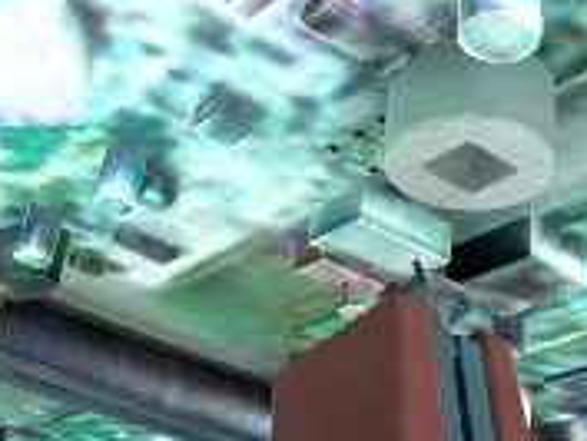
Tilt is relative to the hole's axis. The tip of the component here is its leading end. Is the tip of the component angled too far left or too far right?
Too far left

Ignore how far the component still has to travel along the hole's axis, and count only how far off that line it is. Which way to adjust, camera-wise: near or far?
Near.

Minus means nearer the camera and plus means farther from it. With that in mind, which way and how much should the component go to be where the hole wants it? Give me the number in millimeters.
-14.2 mm

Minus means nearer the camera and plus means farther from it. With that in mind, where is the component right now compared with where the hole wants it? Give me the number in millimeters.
+14.2 mm

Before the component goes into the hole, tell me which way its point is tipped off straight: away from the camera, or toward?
Away

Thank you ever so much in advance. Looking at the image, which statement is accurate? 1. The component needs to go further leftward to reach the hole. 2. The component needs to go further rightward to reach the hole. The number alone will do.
2

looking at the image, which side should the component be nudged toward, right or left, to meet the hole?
right

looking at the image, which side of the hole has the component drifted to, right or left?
left
